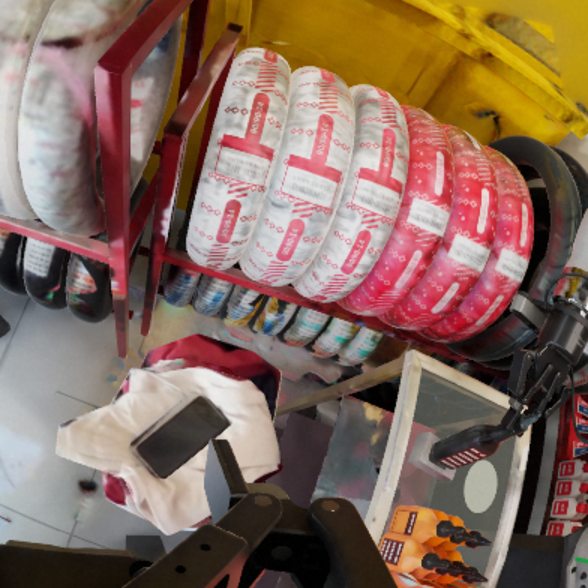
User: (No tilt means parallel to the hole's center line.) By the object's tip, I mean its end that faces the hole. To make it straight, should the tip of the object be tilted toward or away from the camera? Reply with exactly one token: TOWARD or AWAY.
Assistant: AWAY

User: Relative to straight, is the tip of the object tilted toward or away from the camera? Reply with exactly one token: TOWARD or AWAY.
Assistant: TOWARD

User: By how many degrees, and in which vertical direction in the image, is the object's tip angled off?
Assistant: 11° down

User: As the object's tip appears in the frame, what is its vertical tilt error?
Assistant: Tip tilted down
